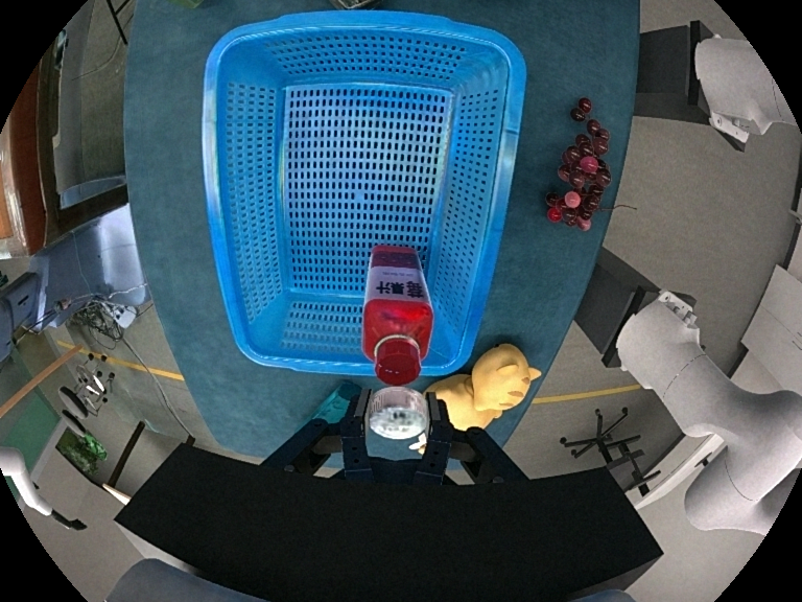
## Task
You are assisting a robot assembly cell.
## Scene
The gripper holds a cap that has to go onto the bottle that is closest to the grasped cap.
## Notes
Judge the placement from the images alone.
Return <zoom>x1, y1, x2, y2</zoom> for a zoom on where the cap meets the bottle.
<zoom>340, 320, 470, 450</zoom>
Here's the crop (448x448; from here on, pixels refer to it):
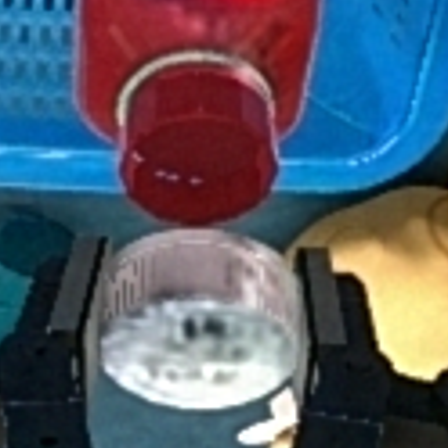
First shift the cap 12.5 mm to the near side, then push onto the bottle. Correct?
Not yet. Tilt the cap's rear end 4 deg right, pivoting on its leading end. Then make that move, and guide it straight on.
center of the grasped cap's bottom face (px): (199, 293)
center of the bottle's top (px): (198, 172)
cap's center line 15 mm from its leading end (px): (197, 352)
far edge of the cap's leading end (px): (202, 348)
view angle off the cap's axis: 52 deg
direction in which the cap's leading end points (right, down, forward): [0.03, -0.53, 0.85]
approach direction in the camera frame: [-0.04, -0.52, 0.86]
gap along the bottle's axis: 23.0 mm
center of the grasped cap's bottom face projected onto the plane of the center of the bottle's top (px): (196, 212)
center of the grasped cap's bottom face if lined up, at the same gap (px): (202, 253)
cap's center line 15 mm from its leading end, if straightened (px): (202, 351)
